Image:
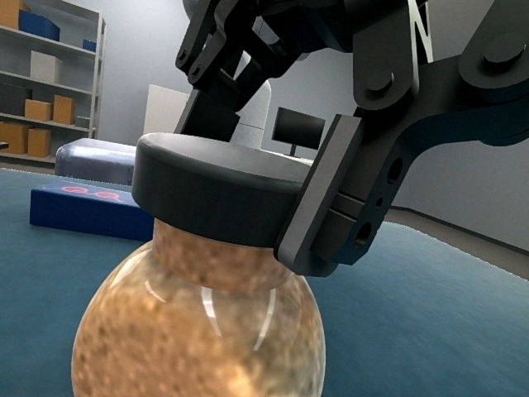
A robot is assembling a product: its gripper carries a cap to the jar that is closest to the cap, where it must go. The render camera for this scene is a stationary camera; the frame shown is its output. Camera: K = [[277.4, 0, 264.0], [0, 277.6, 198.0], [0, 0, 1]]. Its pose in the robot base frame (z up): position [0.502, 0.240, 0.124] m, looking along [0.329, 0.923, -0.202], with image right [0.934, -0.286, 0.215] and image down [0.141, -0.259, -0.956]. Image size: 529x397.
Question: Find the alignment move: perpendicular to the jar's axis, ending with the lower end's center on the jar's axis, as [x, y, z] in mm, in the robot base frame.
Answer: [1.9, 5.3, 0.0]
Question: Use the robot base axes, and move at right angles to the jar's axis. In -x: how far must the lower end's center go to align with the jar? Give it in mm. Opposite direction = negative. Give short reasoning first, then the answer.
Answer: Move right ≈ 0.6 mm, along [0.97, -0.24, 0.00]
Move away from the camera ≈ 5.6 mm, along [0.24, 0.97, 0.00]
x: 0.6 × 0.97 + 5.6 × 0.24 = 1.9 mm
Answer: -1.9
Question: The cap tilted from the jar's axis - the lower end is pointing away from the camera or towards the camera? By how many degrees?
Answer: away, 3°
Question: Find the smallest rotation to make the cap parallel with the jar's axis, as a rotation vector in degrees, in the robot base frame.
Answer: [-3, 0, 0]
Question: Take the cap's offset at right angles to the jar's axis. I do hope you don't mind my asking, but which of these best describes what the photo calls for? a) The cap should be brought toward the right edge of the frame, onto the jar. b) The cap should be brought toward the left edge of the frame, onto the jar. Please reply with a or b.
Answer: a
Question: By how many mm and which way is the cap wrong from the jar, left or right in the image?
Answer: 0.6 mm left
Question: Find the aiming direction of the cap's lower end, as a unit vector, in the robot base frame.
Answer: [0.00, 0.06, -1.00]
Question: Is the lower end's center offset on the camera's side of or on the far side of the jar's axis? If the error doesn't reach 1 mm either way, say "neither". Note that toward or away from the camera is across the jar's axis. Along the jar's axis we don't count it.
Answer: camera's side
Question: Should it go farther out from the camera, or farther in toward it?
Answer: Farther out from the camera, 5.6 mm.
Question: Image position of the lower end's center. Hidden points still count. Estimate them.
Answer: (234, 203)
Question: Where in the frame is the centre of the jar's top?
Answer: (233, 217)
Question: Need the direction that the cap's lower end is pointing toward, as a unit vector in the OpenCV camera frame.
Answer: [-0.24, 0.94, 0.26]
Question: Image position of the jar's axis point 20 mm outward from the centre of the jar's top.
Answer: (244, 164)
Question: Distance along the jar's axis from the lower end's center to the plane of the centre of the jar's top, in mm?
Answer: 6.7 mm
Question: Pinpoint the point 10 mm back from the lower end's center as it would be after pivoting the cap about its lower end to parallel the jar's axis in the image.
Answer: (240, 174)
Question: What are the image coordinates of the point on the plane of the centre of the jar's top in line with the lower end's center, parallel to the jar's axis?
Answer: (230, 221)
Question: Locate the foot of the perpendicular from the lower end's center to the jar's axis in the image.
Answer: (237, 199)
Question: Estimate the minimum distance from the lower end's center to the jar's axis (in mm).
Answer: 5.6 mm
